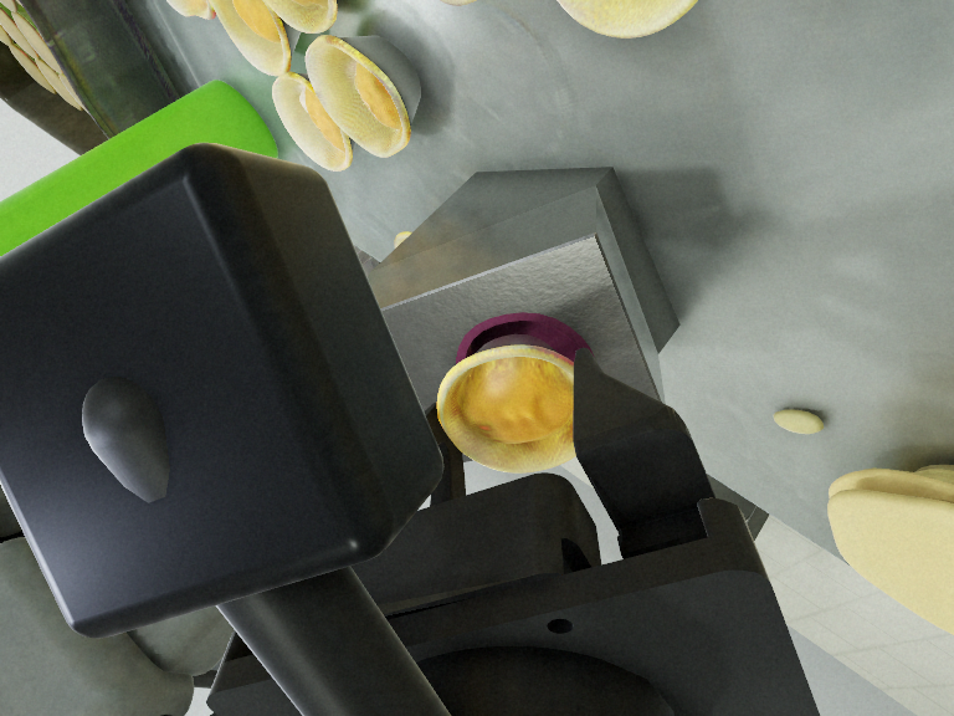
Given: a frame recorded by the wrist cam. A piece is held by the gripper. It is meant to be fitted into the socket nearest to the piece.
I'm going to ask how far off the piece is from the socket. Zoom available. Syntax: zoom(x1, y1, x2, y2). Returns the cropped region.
zoom(370, 240, 620, 490)
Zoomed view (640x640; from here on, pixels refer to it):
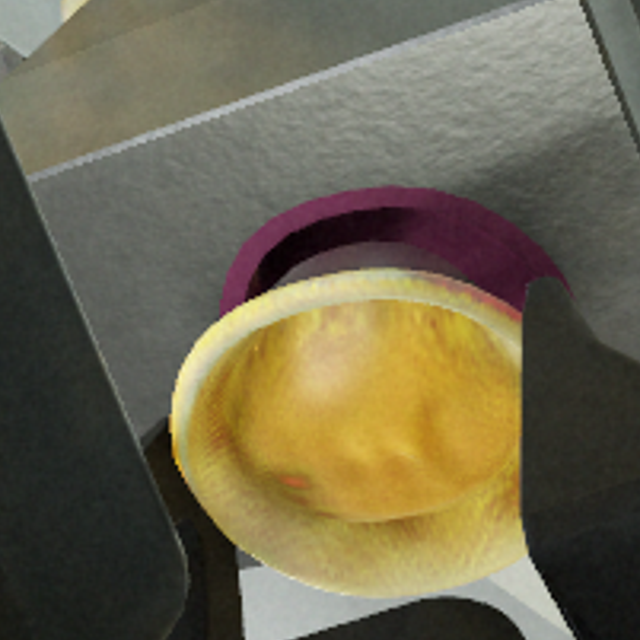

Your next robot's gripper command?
Swing the piece's rear end 6° left and 3° away from the camera, pivoting on its leading end. Move the piece 3.1 mm right and 5.8 mm away from the camera. Then guide it straight in.
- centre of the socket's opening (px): (396,341)
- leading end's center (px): (375,336)
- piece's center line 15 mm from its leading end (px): (376,405)
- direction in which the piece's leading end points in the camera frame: [0.04, -0.57, 0.82]
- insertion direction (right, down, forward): [0.15, -0.60, 0.79]
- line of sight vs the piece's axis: 36°
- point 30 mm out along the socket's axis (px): (375,489)
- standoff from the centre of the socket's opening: 6.8 mm
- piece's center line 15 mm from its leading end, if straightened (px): (363,408)
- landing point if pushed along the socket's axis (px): (380,305)
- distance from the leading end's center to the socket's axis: 6.6 mm
